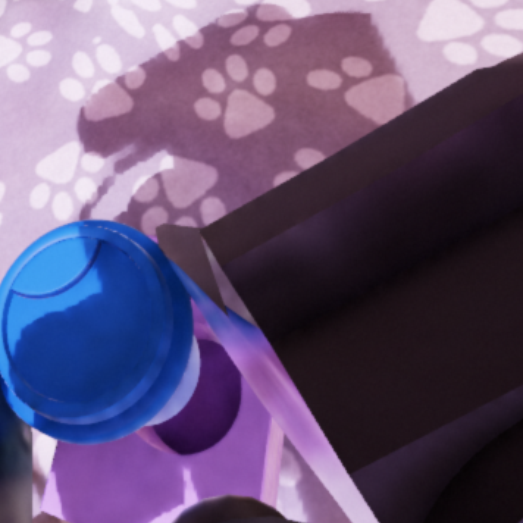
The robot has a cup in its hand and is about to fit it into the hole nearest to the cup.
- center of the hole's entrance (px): (177, 382)
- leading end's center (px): (142, 360)
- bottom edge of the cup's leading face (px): (146, 426)
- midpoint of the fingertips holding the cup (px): (85, 298)

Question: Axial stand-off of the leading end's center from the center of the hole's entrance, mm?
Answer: Hard to tell when looking along the axis: about 17 to 35 mm. A side view would settle it.
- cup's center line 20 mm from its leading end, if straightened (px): (116, 343)
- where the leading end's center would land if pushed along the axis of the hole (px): (167, 377)
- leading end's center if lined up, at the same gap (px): (153, 366)
